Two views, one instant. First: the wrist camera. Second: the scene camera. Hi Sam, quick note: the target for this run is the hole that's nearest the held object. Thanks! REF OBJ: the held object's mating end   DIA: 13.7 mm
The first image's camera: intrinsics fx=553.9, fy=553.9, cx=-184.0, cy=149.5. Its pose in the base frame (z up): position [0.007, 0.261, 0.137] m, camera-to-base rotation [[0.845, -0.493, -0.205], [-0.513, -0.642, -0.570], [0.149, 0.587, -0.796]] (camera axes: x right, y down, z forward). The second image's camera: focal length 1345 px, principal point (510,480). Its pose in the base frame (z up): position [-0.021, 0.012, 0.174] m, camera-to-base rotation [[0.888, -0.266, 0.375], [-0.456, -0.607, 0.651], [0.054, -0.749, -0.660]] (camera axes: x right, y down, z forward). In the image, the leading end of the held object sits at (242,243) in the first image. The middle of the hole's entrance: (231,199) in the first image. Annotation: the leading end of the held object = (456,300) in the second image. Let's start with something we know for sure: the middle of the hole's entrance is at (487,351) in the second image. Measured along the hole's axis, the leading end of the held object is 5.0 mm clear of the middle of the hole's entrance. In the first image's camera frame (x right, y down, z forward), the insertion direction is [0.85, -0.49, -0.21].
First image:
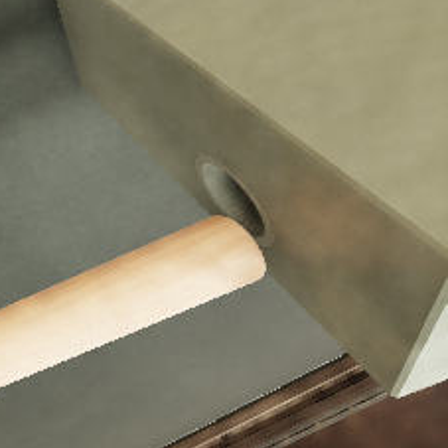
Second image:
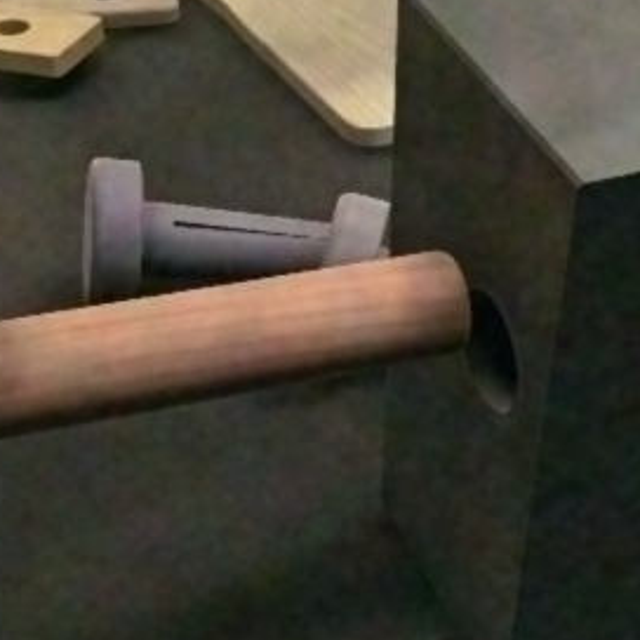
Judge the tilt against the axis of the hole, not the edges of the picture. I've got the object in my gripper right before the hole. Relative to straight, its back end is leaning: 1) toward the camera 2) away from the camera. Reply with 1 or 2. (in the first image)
1
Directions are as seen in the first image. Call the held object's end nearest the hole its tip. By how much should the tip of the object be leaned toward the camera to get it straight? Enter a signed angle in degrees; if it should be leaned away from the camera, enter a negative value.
4°
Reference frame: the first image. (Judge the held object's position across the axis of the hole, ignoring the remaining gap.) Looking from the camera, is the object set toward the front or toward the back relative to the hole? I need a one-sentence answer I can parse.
It is set toward the front.
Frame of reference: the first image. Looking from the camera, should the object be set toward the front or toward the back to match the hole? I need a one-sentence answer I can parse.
It should be set toward the back.
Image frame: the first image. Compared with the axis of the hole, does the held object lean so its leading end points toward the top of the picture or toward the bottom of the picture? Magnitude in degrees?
down, 1°
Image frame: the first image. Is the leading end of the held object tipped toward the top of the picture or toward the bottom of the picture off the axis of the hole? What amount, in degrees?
down, 1°
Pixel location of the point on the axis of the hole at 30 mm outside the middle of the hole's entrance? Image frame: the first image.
(95,264)
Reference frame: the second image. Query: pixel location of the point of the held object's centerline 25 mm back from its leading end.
(271,333)
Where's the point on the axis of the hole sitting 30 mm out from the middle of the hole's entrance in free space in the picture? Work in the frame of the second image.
(281,404)
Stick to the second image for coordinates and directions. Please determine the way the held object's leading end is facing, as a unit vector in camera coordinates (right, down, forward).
[0.92, -0.21, 0.33]
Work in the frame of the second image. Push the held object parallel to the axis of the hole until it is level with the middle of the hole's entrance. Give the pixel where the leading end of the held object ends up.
(490,292)
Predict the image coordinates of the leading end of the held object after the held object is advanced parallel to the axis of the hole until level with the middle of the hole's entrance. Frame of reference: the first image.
(268,231)
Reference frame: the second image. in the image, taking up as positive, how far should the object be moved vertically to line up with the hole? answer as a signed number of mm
-7.6 mm
